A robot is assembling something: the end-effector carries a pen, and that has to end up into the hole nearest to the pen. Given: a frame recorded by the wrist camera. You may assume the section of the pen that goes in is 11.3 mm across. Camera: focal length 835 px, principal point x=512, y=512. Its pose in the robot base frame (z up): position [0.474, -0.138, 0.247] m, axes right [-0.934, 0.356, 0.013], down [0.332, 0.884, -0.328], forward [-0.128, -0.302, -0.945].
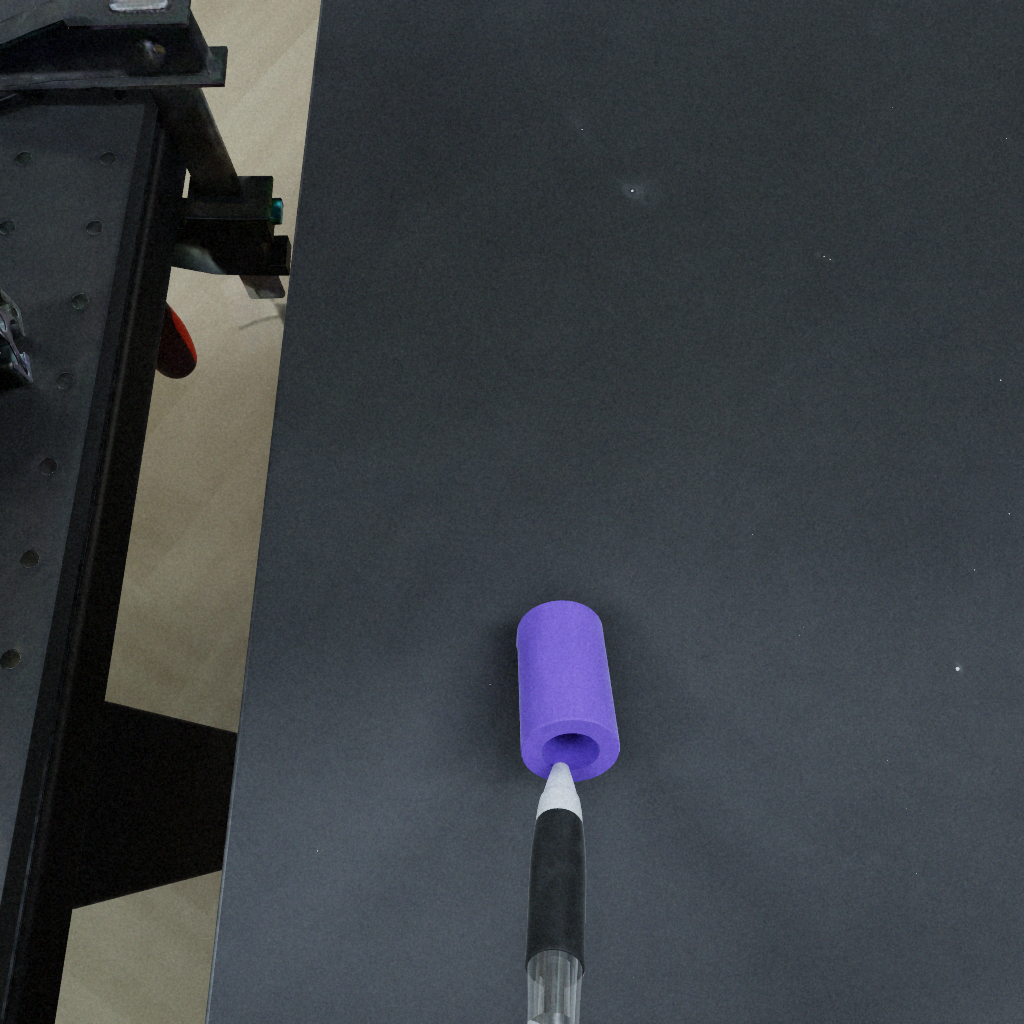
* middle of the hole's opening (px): x=570, y=752
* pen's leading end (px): x=560, y=768
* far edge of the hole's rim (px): x=572, y=770
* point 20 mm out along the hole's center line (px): x=577, y=827
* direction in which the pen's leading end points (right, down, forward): [0.07, -0.41, 0.91]
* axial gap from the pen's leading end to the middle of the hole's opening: 1.3 mm
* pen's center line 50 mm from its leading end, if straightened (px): x=577, y=986
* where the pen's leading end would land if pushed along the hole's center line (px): x=560, y=763
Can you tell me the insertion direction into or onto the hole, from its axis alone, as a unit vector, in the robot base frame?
[-0.28, -0.77, -0.57]
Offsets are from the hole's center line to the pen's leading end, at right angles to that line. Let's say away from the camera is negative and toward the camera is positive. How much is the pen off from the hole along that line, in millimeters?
-4.0 mm
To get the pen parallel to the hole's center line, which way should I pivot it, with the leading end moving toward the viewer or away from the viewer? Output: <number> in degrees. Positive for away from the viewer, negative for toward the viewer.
-12
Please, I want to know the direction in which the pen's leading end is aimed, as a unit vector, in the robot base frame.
[-0.32, -0.61, -0.72]
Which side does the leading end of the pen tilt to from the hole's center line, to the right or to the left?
right
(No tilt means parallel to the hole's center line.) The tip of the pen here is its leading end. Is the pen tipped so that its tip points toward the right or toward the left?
Its tip points toward the right.
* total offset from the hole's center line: 4.8 mm
